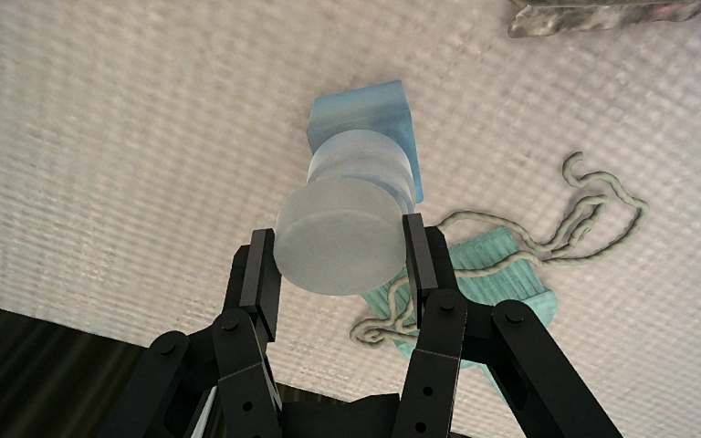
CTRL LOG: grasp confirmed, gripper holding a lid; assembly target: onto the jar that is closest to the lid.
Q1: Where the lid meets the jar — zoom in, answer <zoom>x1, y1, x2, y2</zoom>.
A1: <zoom>200, 80, 480, 360</zoom>
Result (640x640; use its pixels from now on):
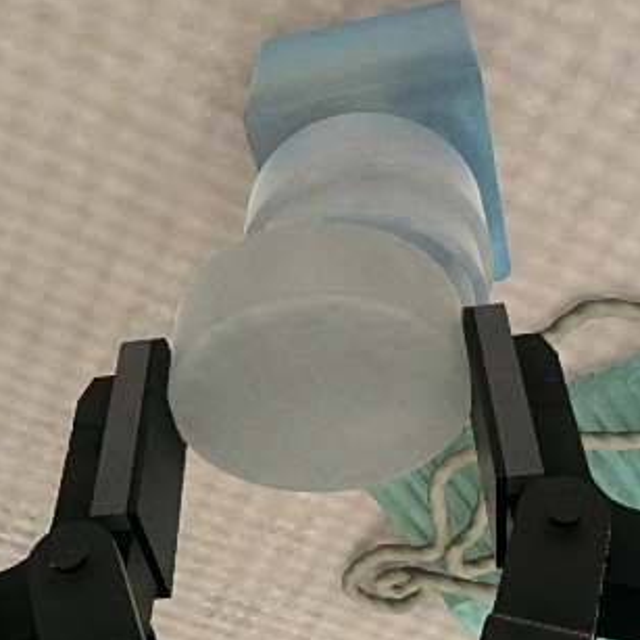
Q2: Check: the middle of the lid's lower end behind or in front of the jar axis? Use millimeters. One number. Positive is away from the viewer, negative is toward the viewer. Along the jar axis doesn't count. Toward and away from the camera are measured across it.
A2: -3.1
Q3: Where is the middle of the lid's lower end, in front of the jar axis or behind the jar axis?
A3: In front
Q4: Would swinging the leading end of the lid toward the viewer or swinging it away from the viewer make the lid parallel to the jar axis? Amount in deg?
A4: Away, 13 deg
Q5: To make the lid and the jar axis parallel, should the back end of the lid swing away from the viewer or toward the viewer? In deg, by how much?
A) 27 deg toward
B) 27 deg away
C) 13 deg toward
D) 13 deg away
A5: C
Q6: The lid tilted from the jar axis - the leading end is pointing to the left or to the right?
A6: Left
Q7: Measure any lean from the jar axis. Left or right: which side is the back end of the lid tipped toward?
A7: Right
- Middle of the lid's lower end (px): (319, 327)
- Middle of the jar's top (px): (367, 321)
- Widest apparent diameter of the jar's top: 246 px
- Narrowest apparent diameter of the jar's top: 203 px
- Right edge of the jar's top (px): (491, 322)
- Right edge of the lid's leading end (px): (461, 325)
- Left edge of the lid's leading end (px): (176, 330)
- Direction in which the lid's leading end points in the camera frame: [-0.03, -0.72, 0.70]
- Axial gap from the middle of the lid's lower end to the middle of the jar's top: 6.9 mm
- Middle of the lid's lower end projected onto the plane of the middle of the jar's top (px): (320, 306)
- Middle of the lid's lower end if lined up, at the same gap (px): (367, 342)
